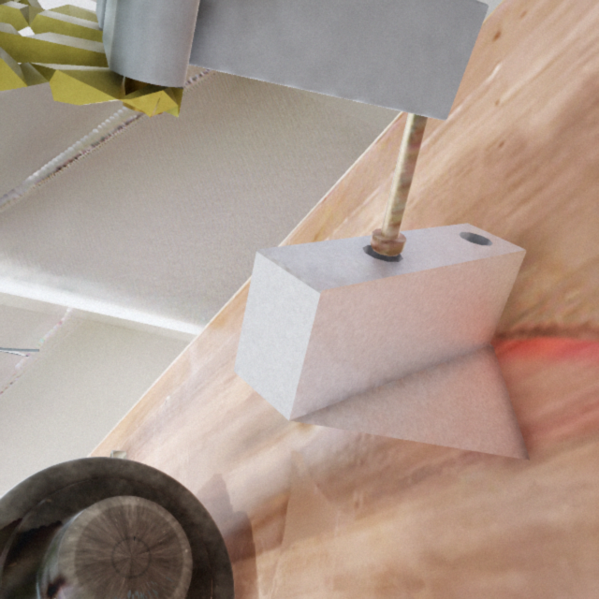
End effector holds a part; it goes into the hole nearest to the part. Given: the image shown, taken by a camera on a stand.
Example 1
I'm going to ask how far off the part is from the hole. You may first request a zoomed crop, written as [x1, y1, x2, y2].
[310, 130, 490, 310]
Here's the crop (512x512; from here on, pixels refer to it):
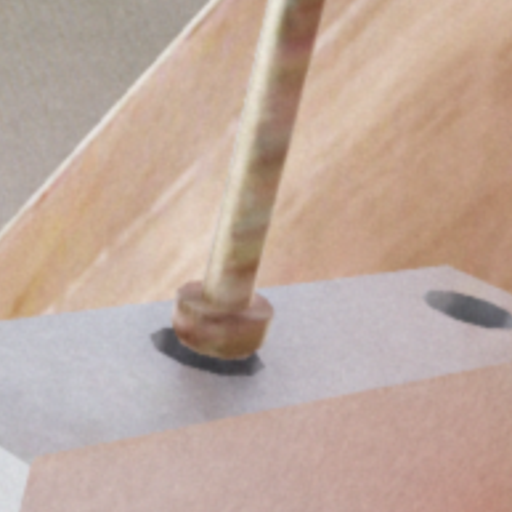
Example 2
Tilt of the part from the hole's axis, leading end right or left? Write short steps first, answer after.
Leading end at (215, 341)
20 mm back along its center line: (267, 124)
If it were straight, that would be at (278, 123)
The difference has a component of 9.9 px left
At about 12.01 px/mm, that's 9.9 / 12.01 = 0.8 mm
Its rear end leans asin(0.8 / 20) = 2° that way, so its leading end points right
So: right
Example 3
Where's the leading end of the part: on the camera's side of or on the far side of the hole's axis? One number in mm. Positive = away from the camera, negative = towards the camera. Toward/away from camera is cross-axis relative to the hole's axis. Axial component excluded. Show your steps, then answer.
Leading end at (215, 341), hole at (207, 351)
Gap along the axis ≈ 0.4 mm
Pushed straight in, it lands at (214, 346)
Its miss has a component of 6.8 px away from the camera
Scale that way ≈ 3.74 px/mm
Offset = 6.8 / 3.74 = 1.8 mm
So: 1.8
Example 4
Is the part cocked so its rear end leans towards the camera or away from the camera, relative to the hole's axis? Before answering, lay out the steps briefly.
If it were straight, the part would be seen about 71° from end-on
It's seen about 67° from end-on
Its rear end leans 71 - 67 = 4° towards the camera, so its leading end points away from the camera
So: towards
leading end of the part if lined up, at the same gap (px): (208, 346)
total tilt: 4°
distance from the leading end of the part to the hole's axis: 1.9 mm
